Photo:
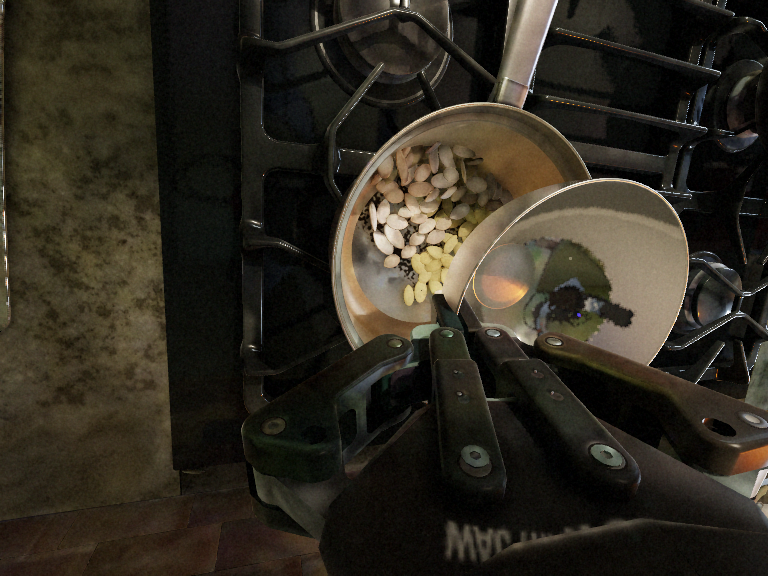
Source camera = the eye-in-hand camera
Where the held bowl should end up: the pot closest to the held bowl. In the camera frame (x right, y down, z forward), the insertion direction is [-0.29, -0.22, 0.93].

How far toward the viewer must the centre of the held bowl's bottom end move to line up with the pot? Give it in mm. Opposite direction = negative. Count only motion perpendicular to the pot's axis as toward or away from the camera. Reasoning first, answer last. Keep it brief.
Leading end at (503, 276), pot at (481, 266)
Gap along the axis ≈ 9.0 mm
Pushed straight in, it lands at (495, 273)
Its miss has a component of 14.9 px away from the viewer
Scale that way ≈ 1.42 px/mm
Offset = 14.9 / 1.42 = 10.5 mm
Answer: 10.5
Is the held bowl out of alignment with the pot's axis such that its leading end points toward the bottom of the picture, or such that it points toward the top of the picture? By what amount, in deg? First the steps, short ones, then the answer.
Leading end at (503, 276)
50 mm back along its center line: (563, 312)
If it were straight, that would be at (567, 297)
The difference has a component of 15.3 px toward the bottom of the picture
At about 2.18 px/mm, that's 15.3 / 2.18 = 7.0 mm
Its tail end leans asin(7.0 / 50) = 8° that way, so its leading end points toward the top of the picture
Answer: up, 8 deg
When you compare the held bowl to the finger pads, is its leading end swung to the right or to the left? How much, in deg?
left, 15 deg
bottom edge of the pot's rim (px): (434, 400)
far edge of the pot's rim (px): (588, 301)
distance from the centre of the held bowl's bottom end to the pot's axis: 10.6 mm
